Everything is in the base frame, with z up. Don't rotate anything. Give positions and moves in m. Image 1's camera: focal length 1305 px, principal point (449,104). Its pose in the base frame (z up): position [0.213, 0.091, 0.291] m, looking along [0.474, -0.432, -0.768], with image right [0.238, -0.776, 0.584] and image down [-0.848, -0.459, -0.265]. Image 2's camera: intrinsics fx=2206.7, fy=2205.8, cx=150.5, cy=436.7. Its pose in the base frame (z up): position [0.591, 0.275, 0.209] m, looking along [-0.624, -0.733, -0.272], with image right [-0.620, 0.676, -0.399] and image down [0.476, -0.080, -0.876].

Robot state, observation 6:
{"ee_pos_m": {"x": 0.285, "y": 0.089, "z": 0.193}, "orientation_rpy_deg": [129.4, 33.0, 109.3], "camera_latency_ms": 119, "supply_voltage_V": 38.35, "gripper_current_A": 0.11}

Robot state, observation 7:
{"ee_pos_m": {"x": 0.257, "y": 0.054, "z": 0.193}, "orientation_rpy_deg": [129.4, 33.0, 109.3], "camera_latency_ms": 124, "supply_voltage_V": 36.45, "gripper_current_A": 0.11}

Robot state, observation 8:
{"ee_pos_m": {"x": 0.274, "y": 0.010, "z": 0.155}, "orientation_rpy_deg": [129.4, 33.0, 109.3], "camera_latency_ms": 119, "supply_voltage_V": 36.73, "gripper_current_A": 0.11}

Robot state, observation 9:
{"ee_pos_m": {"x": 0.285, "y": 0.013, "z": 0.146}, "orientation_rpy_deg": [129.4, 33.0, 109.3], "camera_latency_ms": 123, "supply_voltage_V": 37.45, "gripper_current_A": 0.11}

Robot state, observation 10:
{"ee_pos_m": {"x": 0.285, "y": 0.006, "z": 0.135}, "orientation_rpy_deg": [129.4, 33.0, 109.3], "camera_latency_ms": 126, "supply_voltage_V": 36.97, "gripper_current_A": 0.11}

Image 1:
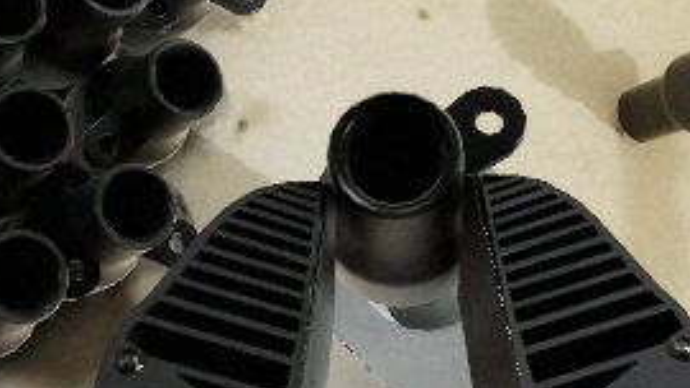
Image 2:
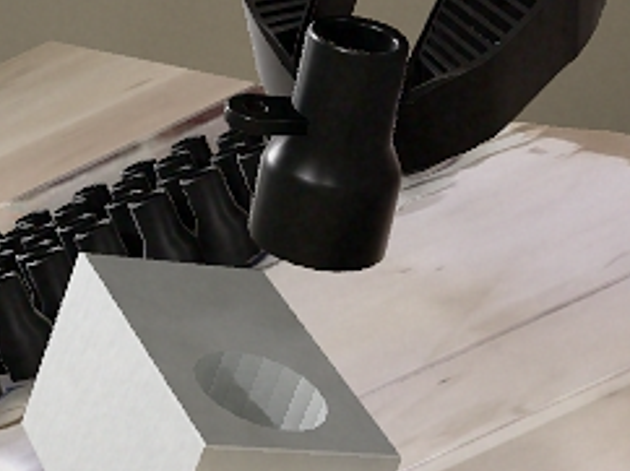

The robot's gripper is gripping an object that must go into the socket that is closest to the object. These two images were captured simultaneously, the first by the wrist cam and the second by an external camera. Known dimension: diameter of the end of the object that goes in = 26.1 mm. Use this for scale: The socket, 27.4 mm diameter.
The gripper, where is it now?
{"x": 0.285, "y": 0.006, "z": 0.135}
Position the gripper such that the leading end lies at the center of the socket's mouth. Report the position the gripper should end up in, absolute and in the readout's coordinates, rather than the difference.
{"x": 0.294, "y": -0.015, "z": 0.110}
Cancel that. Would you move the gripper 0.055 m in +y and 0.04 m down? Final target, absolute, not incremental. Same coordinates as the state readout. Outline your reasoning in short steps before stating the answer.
Now at {"x": 0.285, "y": 0.006, "z": 0.135}
Move by {"x": 0.000, "y": 0.055, "z": -0.040}
x: 0.285 + 0.000 = 0.285
y: 0.006 + 0.055 = 0.061
z: 0.135 - 0.040 = 0.095
=> {"x": 0.285, "y": 0.061, "z": 0.095}
